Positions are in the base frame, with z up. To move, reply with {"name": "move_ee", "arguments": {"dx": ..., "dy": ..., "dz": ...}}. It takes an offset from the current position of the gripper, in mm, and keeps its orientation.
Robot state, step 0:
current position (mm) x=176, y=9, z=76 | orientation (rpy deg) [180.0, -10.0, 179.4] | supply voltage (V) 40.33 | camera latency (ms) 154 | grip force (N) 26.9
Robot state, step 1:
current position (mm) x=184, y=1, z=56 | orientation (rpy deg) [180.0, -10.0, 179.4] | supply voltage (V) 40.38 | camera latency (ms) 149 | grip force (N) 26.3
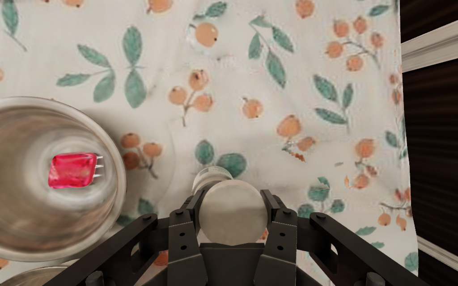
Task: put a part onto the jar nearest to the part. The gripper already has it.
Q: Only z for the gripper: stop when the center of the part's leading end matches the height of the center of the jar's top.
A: {"name": "move_ee", "arguments": {"dx": 0, "dy": 0, "dz": -19}}
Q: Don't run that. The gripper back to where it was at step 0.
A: {"name": "move_ee", "arguments": {"dx": -8, "dy": 8, "dz": 20}}
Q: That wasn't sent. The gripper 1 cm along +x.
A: {"name": "move_ee", "arguments": {"dx": 10, "dy": 0, "dz": 0}}
